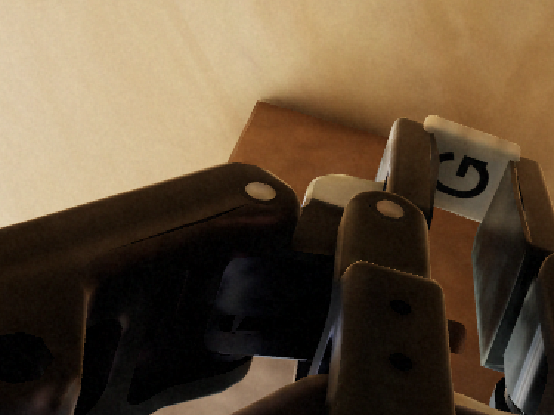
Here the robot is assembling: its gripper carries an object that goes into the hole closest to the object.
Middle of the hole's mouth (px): [410, 324]
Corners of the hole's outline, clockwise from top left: [359, 293], [466, 324], [465, 356], [352, 324]
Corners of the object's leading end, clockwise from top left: [399, 180], [489, 212], [488, 227], [395, 195]
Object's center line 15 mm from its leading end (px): [468, 148]
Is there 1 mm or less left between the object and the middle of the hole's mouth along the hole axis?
No
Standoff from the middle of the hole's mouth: 25 mm
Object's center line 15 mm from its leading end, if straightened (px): [465, 141]
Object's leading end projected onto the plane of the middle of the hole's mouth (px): [409, 301]
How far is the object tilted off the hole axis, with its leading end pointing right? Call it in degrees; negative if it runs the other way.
-3.7
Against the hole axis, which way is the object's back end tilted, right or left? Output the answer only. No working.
Right
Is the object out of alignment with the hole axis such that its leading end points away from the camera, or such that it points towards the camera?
Away
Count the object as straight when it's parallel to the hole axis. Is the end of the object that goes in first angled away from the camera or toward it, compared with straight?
away
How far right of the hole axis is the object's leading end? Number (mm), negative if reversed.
-2
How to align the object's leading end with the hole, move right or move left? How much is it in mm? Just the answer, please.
Right, 2 mm
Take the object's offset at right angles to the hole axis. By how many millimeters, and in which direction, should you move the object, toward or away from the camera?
6 mm toward the camera
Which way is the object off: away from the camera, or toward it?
away
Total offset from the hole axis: 6 mm
